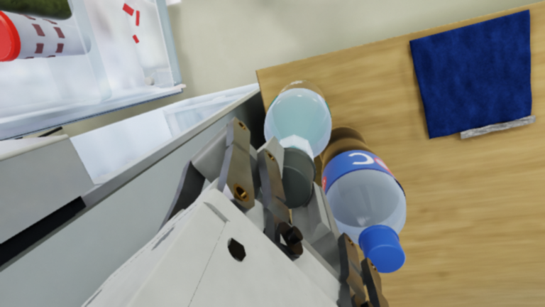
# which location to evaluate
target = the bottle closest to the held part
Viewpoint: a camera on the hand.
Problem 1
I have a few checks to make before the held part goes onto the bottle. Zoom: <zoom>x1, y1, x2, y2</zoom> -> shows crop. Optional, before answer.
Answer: <zoom>240, 110, 340, 210</zoom>
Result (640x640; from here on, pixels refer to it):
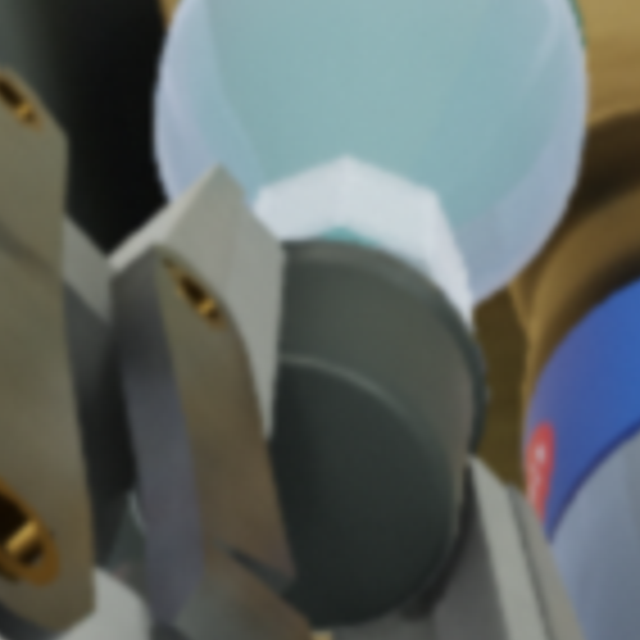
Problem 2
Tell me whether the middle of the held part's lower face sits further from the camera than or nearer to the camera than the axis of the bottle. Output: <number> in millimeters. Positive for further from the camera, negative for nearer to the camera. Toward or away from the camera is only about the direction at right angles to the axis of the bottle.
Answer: 5
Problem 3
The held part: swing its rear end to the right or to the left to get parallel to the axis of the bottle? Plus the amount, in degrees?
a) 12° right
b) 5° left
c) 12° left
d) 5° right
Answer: d
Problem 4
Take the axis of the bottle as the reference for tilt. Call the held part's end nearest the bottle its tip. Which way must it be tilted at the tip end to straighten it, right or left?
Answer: left
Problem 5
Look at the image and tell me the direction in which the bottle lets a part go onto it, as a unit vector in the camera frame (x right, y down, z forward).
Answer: [0.13, -0.36, 0.92]
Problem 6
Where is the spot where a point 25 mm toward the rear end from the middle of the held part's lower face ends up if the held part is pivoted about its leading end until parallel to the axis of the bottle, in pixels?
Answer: x=309, y=491
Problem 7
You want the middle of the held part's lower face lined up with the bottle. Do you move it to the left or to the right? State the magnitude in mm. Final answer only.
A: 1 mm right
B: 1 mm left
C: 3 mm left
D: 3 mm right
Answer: A
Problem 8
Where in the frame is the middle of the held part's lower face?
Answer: x=324, y=387
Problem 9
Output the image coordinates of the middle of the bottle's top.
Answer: x=339, y=340
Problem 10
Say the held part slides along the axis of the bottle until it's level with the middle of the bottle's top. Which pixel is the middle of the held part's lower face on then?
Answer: x=326, y=376
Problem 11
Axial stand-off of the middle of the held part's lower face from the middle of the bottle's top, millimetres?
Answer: 3 mm
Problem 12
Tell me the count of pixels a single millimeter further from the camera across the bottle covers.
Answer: 7.7
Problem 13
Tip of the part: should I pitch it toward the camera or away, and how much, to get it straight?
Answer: Away, 3°
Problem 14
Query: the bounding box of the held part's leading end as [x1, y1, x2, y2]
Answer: [168, 237, 488, 524]
